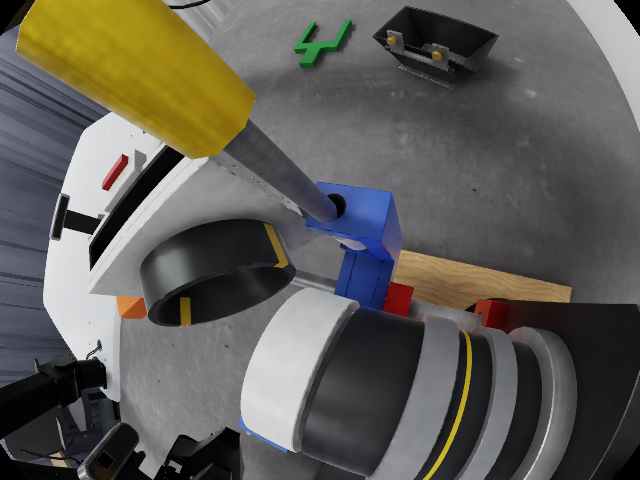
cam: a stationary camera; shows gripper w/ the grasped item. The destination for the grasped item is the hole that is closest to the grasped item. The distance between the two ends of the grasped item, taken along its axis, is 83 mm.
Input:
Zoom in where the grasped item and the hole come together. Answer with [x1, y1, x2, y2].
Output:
[290, 170, 390, 270]
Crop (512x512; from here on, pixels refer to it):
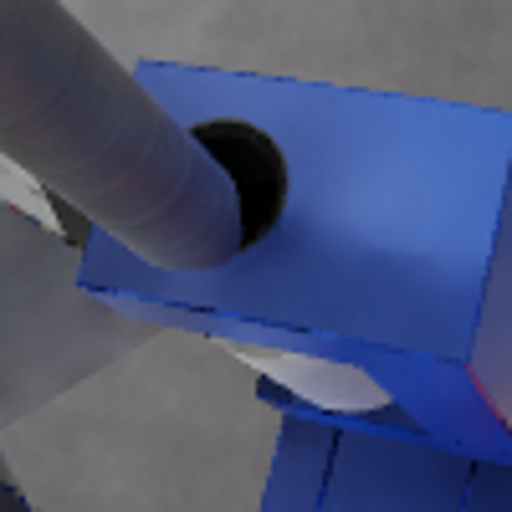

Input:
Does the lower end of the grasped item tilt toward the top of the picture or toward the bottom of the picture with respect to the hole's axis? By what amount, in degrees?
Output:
Down, 3 degrees

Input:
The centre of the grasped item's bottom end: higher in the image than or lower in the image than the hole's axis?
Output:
Lower

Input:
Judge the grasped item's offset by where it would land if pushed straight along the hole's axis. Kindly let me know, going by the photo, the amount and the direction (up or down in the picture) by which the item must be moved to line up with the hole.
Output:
Up, 4 mm
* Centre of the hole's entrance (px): (218, 187)
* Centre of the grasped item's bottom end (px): (211, 238)
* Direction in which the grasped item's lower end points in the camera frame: [0.38, 0.23, 0.89]
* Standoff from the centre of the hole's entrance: 1 mm
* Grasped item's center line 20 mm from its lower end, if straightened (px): (87, 126)
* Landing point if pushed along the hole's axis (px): (217, 244)
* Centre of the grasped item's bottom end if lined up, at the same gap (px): (212, 181)
